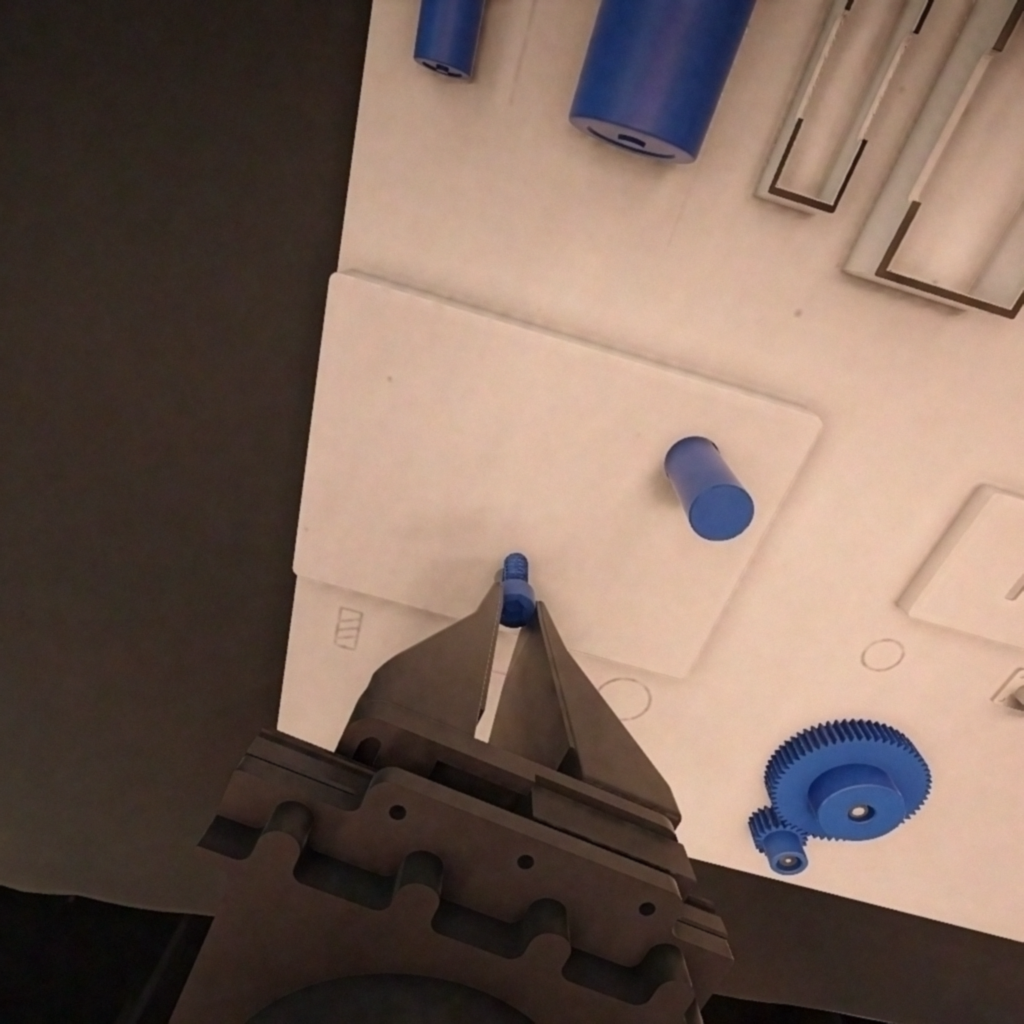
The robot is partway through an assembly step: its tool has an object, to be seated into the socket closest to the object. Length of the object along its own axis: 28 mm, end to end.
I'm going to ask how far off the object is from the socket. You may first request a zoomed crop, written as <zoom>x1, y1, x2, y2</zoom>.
<zoom>460, 510, 570, 620</zoom>
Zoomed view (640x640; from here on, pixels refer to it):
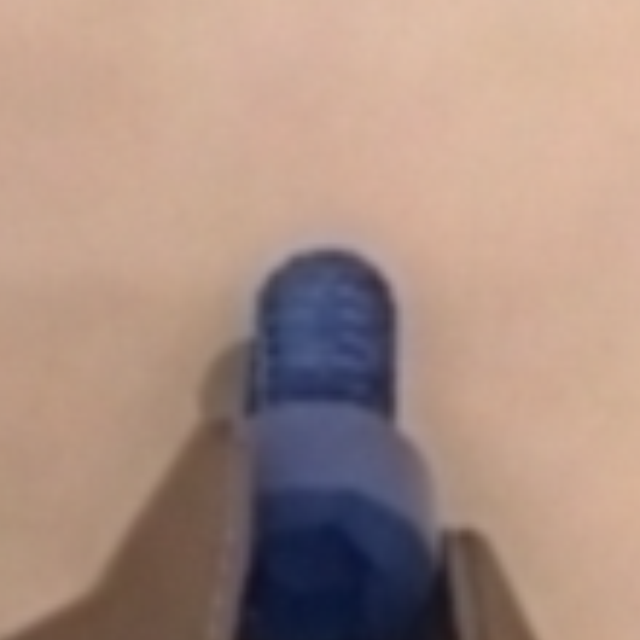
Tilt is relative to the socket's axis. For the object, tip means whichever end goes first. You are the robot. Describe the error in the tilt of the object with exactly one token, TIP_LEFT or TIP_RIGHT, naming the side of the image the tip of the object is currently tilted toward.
TIP_LEFT
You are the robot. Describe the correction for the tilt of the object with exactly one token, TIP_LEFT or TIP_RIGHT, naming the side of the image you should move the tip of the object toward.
TIP_RIGHT
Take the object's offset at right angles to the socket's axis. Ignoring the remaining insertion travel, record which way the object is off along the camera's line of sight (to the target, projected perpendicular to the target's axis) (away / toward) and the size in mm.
Toward, 8.1 mm
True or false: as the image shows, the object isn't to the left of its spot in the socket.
True
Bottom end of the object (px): x=326, y=310
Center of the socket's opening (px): x=275, y=402
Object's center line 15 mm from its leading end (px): x=321, y=449
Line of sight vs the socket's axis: 33°
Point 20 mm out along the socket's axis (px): x=246, y=598
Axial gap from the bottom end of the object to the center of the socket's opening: 2.1 mm
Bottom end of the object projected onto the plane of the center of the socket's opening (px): x=329, y=292
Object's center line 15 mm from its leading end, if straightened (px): x=309, y=451
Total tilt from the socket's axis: 3°
